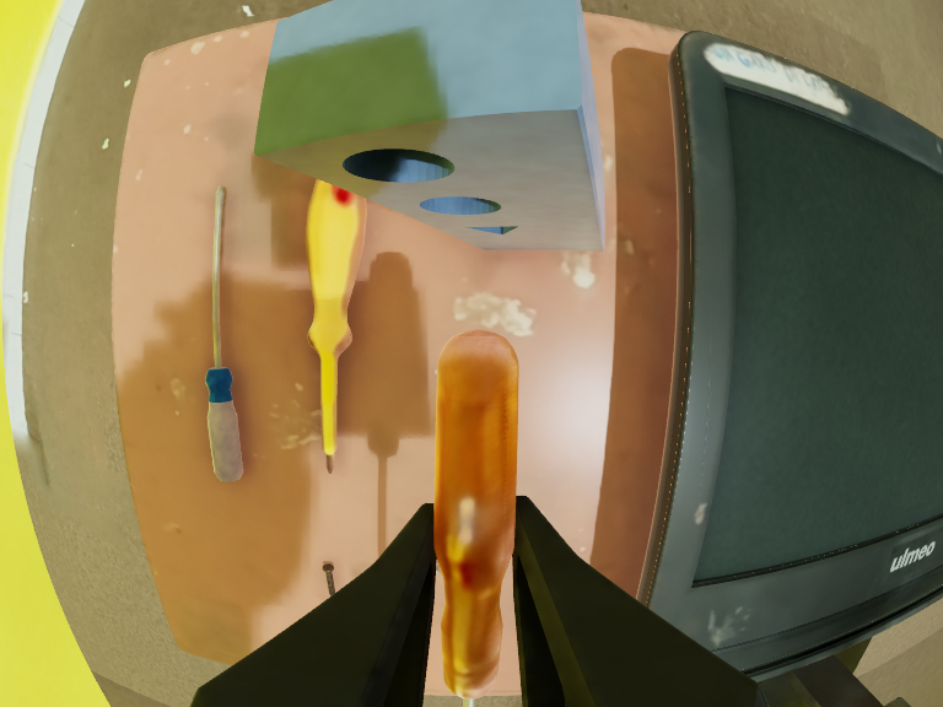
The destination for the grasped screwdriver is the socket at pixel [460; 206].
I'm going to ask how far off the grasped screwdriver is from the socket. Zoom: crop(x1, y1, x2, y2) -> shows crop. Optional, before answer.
crop(250, 60, 830, 640)
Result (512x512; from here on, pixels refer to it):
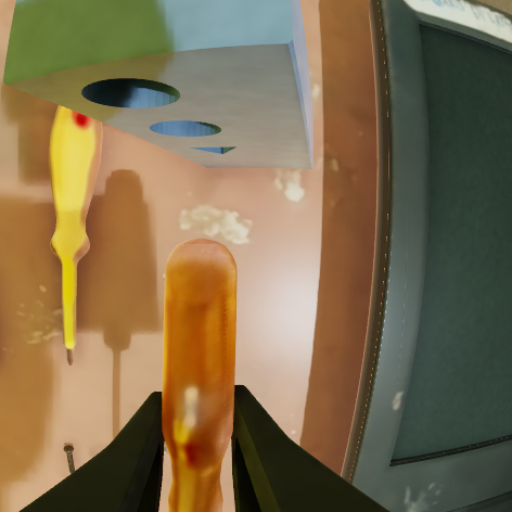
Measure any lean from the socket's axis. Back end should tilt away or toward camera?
away
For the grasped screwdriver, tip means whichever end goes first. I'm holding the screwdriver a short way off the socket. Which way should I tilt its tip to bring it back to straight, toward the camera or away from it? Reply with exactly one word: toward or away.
toward
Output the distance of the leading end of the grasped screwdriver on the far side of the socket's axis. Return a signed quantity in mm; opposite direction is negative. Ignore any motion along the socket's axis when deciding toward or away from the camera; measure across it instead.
-18.2
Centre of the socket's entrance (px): (185, 129)
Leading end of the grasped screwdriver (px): (201, 238)
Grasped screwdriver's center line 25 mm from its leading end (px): (199, 333)
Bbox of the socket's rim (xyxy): [149, 120, 221, 136]
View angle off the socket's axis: 77 deg
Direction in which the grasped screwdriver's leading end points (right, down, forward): [0.02, -1.00, 0.03]
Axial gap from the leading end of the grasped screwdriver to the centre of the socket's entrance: 32.9 mm
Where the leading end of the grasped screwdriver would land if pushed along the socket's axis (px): (205, 114)
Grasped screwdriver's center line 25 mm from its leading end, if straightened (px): (198, 330)
